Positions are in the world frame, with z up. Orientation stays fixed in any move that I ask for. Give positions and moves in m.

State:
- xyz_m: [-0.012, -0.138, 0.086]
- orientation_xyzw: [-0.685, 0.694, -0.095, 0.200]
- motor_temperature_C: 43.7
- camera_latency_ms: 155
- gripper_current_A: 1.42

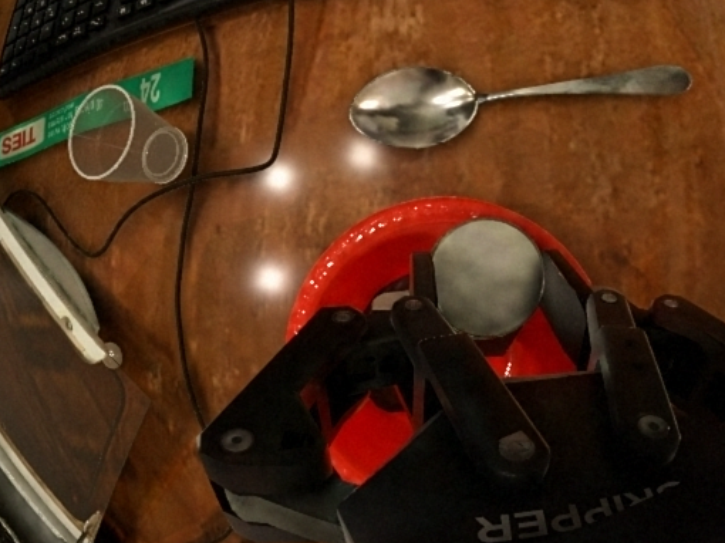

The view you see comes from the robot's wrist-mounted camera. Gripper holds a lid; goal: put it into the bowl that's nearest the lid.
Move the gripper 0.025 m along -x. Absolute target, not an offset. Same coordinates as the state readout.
[-0.037, -0.138, 0.086]

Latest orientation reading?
[-0.685, 0.694, -0.095, 0.200]
